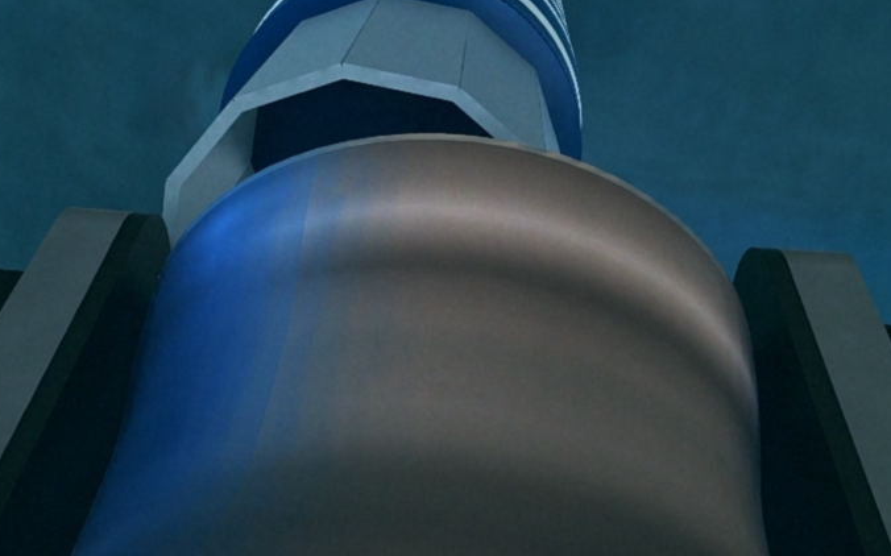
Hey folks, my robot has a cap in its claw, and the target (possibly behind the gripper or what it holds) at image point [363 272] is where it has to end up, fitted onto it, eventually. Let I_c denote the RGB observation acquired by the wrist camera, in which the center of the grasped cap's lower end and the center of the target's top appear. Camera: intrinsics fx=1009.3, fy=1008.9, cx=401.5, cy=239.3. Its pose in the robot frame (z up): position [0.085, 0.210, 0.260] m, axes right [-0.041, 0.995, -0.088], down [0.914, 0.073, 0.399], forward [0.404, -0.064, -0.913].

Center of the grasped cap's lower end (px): (442, 380)
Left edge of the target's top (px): (155, 232)
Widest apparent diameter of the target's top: 424 px
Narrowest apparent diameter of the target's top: 375 px
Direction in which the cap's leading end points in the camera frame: [0.10, -0.64, 0.76]
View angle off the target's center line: 26 deg
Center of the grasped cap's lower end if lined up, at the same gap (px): (335, 367)
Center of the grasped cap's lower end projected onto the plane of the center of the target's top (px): (452, 282)
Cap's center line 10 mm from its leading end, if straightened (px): (435, 455)
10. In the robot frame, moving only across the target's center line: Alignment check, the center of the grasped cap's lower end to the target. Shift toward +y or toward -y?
-y
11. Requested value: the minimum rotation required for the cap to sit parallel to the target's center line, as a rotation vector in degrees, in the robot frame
[0, -16, 0]
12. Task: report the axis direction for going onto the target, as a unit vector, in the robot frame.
[0.00, 0.00, -1.00]
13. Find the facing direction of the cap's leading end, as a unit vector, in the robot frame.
[-0.28, 0.01, -0.96]
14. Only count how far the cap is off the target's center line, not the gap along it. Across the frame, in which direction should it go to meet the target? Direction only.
left
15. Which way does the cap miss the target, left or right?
right
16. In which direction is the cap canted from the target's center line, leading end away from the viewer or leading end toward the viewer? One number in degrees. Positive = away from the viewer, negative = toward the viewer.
-16
